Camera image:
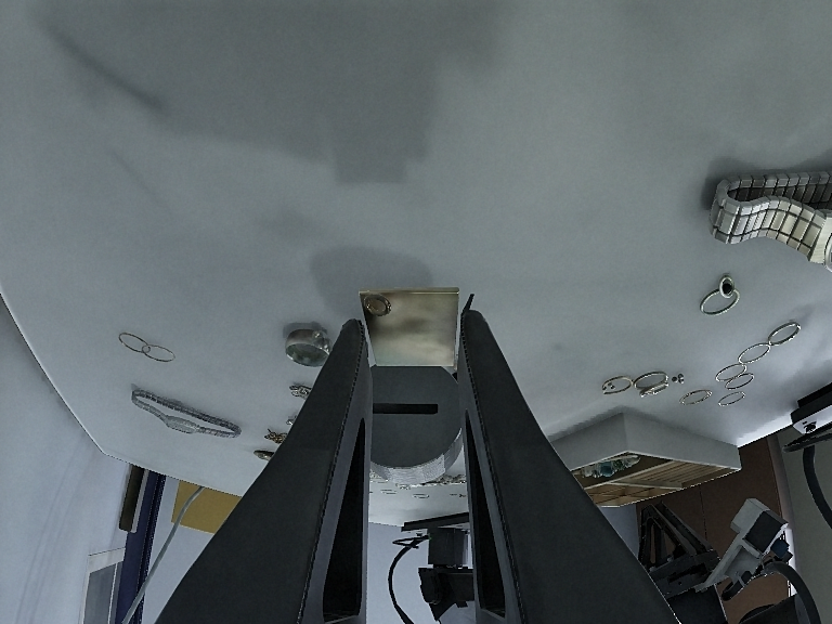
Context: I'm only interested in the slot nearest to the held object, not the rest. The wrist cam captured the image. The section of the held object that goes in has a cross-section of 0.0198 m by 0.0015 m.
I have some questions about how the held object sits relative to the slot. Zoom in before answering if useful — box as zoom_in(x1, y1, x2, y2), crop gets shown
zoom_in(340, 260, 570, 490)
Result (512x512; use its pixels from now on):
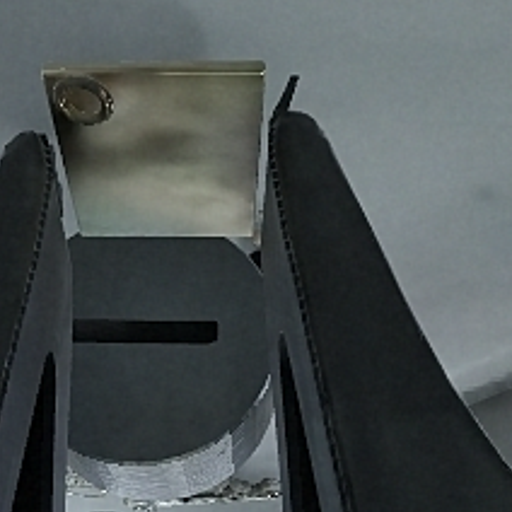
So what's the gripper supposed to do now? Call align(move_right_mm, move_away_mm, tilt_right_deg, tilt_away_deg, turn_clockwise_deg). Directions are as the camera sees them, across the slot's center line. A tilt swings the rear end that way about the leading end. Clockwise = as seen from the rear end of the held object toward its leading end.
align(-5.8, 3.4, 0, 1, 1)
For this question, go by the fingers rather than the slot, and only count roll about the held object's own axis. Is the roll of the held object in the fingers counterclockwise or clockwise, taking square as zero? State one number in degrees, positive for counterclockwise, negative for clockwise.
-2
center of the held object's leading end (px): [167, 233]
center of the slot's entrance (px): [140, 331]
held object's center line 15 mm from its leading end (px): [153, 160]
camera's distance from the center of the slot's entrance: 13.4 cm
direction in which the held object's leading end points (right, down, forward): [0.09, 0.57, 0.81]
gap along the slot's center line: 32.5 mm
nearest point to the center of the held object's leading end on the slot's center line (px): [109, 219]
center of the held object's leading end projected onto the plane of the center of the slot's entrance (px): [186, 343]
